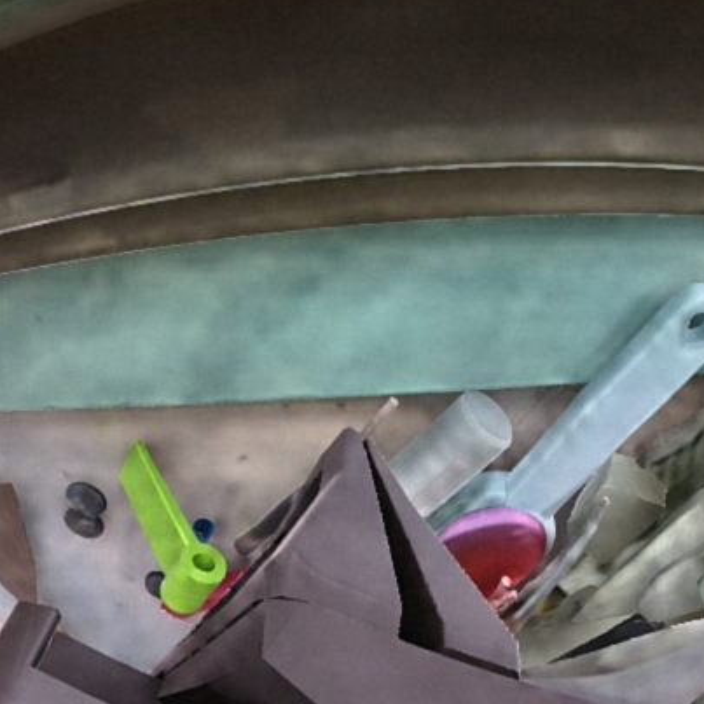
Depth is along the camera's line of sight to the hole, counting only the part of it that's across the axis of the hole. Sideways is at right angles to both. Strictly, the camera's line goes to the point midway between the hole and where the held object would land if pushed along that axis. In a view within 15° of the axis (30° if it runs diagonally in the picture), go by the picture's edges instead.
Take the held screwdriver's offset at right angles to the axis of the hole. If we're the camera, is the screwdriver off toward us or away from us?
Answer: toward us
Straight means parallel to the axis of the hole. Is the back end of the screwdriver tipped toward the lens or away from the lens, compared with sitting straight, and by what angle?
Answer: Toward the lens, 4°
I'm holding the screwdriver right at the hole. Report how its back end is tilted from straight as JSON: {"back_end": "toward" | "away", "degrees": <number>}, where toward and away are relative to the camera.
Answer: {"back_end": "toward", "degrees": 4}
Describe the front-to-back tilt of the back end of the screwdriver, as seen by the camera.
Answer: Leaning toward the camera
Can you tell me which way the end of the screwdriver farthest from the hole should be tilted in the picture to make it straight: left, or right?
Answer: Left
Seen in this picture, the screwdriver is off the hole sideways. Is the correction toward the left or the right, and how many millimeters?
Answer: Toward the left, 8 mm
